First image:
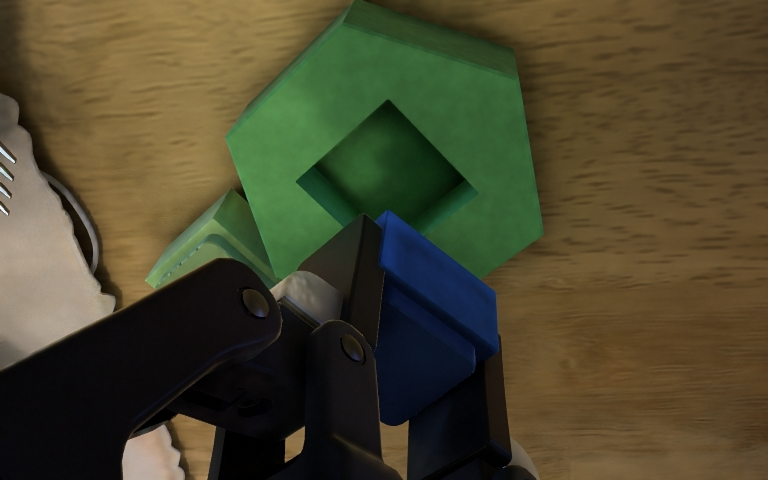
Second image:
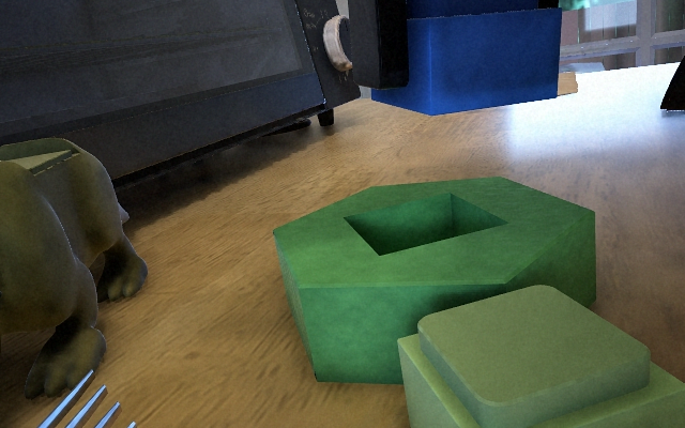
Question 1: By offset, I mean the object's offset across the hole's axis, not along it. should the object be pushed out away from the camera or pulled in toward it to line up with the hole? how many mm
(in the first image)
pulled in toward the camera, 10.9 mm

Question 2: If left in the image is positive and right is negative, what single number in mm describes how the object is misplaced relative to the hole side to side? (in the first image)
-6.4 mm

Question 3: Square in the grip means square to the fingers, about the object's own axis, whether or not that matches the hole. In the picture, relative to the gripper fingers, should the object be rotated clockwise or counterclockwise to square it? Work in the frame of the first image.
It should be rotated clockwise.

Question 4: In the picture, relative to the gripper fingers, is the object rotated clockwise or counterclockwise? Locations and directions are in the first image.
It's rotated counterclockwise.

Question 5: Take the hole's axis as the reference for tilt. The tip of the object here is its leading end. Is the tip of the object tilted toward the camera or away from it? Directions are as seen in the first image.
toward

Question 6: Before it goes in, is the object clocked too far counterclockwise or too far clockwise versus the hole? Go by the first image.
counterclockwise

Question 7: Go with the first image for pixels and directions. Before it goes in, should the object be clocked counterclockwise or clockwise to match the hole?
clockwise
